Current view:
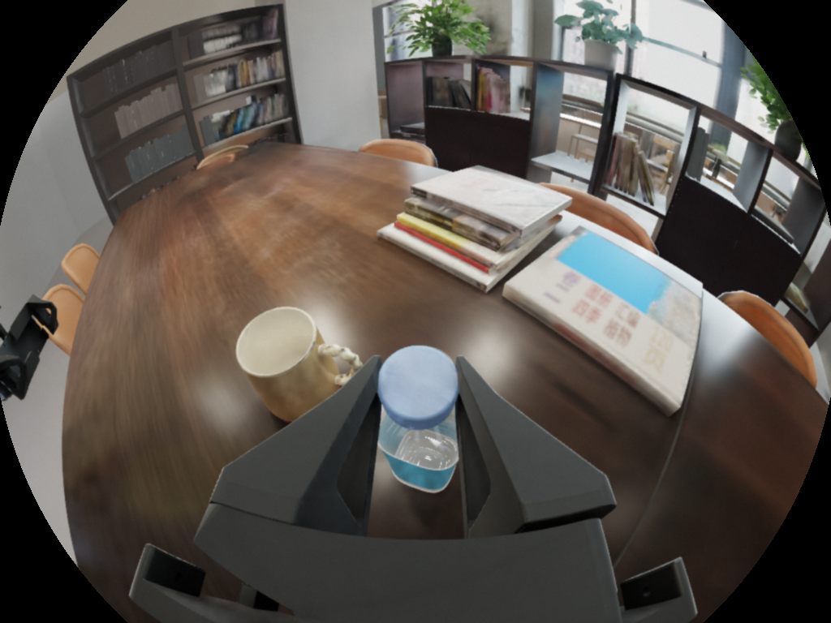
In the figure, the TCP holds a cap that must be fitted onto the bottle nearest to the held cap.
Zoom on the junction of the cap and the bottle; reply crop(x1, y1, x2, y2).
crop(290, 310, 510, 530)
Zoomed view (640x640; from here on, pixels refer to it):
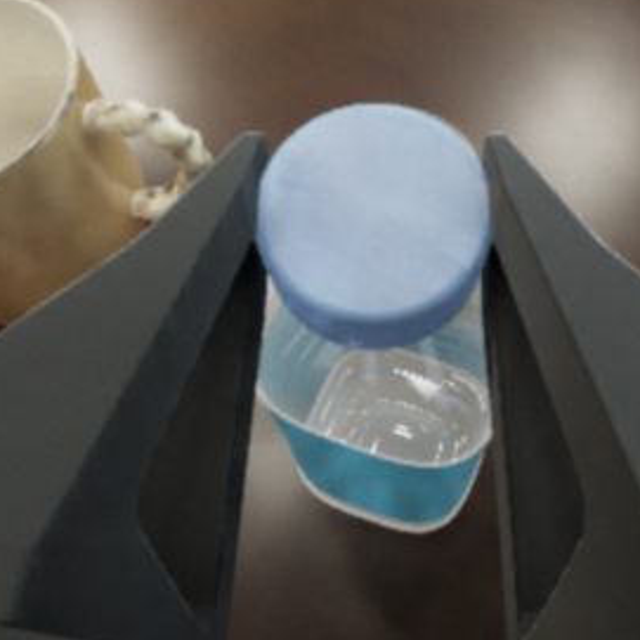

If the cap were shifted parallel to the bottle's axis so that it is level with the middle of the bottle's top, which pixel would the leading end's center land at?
(375, 254)

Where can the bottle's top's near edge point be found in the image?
(397, 250)

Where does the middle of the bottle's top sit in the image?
(394, 172)

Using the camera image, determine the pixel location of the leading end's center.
(375, 245)

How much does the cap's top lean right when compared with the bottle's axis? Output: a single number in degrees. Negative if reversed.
0.4

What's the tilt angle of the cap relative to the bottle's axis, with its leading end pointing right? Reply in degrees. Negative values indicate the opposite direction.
-0.4

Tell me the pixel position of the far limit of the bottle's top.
(391, 104)

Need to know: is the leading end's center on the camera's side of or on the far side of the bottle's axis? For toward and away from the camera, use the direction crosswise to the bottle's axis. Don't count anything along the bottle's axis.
Camera's side

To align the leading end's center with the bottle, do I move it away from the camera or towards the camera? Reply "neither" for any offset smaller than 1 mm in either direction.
Away

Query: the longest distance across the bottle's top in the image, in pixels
175

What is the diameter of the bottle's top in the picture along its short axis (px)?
144

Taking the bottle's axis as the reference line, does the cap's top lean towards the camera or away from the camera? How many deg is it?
11.2° towards

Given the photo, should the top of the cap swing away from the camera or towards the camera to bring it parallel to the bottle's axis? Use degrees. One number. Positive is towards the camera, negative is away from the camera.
-11.2

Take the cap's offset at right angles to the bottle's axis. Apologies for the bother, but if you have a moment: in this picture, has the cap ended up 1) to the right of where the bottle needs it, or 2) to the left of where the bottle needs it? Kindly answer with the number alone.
2

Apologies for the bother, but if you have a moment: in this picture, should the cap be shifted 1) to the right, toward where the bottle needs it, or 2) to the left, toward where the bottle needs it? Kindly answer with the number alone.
1

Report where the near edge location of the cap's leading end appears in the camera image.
(377, 351)
